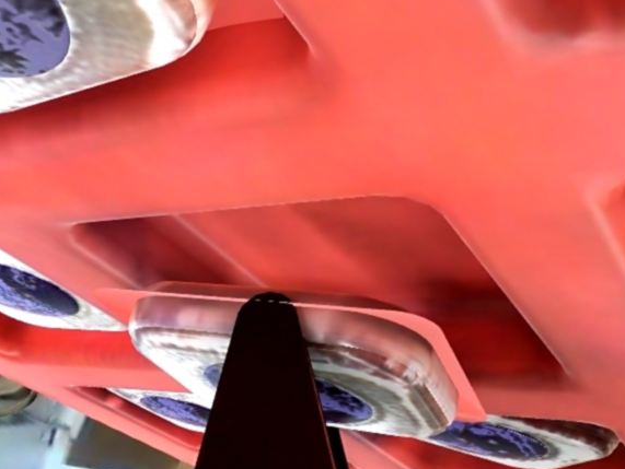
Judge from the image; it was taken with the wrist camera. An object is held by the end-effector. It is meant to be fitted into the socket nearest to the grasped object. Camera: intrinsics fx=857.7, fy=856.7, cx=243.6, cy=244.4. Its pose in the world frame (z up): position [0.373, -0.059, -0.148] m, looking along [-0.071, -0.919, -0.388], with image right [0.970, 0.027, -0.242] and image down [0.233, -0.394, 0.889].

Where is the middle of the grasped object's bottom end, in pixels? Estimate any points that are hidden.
[301, 333]

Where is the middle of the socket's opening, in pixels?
[319, 310]

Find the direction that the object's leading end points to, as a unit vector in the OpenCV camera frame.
[0.25, -0.88, 0.40]

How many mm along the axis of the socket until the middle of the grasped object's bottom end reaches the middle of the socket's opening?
0.8 mm

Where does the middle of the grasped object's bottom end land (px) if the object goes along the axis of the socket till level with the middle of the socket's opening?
[302, 328]

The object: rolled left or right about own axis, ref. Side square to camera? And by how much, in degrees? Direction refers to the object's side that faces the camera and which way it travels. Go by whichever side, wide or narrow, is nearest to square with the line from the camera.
left, 24°

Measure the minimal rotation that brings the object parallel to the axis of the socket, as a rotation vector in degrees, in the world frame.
[1, 0, 0]

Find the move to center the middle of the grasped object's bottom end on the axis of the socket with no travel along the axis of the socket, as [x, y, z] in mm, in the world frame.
[1.6, 10.0, 0.0]

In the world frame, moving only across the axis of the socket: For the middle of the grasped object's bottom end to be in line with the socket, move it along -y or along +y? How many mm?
+y, 10.0 mm

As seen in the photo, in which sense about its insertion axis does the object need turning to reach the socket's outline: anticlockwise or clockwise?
anticlockwise

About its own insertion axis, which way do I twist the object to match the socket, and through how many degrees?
Counterclockwise, through 11 degrees.

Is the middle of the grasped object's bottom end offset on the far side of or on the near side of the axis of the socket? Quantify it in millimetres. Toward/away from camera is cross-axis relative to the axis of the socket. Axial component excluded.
far side, 9.9 mm

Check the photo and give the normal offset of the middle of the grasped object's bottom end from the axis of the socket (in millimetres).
10.1 mm
